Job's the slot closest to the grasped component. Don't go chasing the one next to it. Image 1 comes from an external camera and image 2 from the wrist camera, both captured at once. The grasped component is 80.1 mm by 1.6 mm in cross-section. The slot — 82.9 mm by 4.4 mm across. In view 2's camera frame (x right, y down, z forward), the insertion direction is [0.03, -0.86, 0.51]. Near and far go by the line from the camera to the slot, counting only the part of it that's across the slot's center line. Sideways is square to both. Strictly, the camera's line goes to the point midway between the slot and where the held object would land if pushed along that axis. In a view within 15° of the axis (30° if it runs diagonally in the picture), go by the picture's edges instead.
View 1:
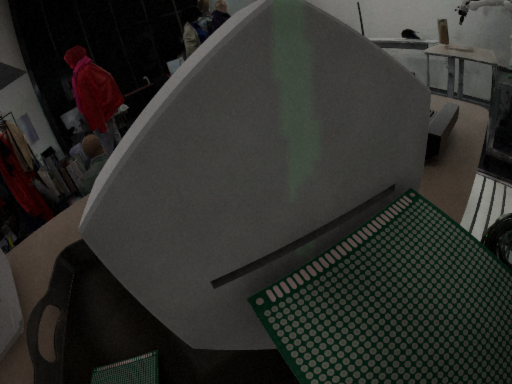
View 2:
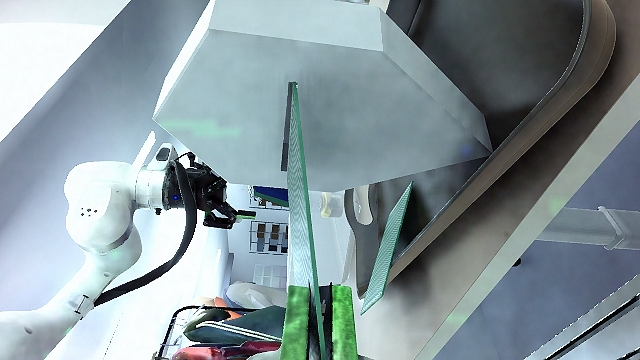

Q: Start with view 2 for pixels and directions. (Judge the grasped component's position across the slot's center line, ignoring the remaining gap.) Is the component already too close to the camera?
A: Yes
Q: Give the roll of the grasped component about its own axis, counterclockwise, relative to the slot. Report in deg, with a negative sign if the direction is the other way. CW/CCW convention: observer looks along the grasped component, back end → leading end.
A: 1
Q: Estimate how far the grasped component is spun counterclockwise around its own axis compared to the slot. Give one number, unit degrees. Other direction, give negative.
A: 1
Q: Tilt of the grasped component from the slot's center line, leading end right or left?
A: Left
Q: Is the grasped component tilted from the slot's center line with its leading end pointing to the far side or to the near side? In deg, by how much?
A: Far side, 3 degrees
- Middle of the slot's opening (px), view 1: (318, 232)
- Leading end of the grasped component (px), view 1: (345, 237)
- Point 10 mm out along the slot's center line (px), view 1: (335, 249)
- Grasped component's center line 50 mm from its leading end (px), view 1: (445, 339)
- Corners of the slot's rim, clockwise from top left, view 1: (209, 281), (395, 183), (394, 191), (214, 289)
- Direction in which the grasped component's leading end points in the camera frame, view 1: [-0.47, -0.54, 0.70]
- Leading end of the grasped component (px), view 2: (290, 136)
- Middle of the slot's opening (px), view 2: (287, 133)
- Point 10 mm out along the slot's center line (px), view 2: (286, 148)
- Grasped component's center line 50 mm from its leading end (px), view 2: (297, 215)
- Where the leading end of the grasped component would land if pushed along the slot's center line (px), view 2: (291, 126)
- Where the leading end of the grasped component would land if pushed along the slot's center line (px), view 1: (334, 227)
